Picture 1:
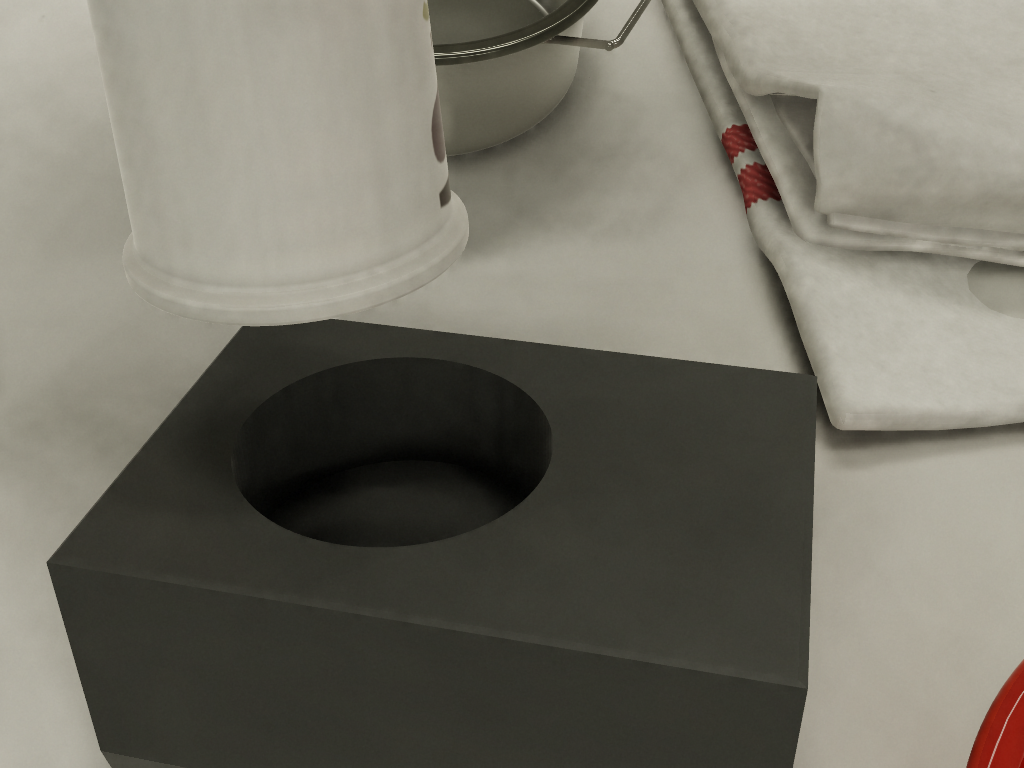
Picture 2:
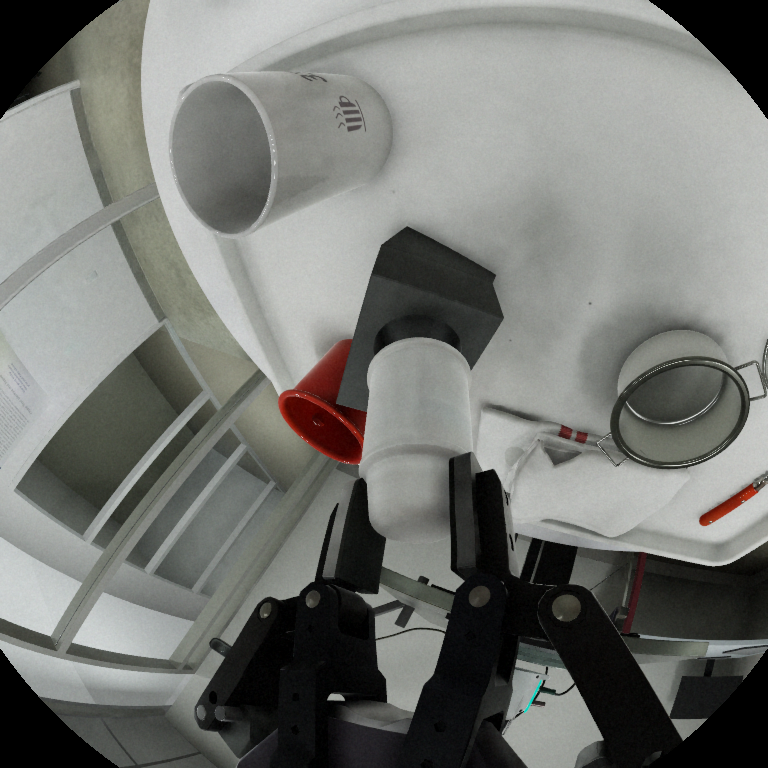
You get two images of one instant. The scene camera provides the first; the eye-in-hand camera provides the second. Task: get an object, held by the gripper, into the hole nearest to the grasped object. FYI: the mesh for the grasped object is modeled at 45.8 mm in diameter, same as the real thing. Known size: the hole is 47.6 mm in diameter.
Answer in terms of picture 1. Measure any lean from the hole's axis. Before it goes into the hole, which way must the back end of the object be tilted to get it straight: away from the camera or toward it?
The back end must be tilted 2° toward the camera.
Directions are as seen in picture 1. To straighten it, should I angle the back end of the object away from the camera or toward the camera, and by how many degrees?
Toward the camera, 2 degrees
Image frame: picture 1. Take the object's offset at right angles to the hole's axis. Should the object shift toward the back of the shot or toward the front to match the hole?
Toward the front
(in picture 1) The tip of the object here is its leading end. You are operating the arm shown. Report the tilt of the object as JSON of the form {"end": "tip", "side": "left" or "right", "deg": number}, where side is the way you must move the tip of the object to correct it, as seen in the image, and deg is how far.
{"end": "tip", "side": "left", "deg": 3}
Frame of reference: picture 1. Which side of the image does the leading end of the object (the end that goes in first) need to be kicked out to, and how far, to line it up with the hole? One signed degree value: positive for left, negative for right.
3°
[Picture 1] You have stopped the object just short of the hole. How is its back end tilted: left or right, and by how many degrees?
Left, 3°
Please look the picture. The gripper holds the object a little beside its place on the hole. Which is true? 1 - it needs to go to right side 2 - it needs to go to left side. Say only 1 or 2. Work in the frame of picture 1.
1
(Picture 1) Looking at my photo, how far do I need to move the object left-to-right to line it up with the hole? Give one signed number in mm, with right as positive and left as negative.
+10.6 mm
